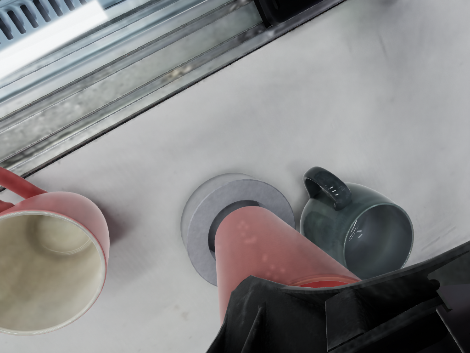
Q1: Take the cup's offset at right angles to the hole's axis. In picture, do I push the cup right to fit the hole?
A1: Yes
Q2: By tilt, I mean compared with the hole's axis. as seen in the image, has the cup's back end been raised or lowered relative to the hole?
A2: it's been lowered.
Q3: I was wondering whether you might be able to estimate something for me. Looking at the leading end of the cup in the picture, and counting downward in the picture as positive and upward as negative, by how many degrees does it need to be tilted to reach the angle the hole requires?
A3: +6°
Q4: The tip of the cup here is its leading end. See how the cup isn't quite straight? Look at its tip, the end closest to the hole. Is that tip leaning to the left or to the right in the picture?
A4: Right
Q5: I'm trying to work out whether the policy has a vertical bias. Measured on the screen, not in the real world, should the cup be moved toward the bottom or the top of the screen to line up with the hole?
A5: Bottom
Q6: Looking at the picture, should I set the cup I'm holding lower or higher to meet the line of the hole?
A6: lower
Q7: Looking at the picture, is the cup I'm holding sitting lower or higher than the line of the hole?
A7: higher
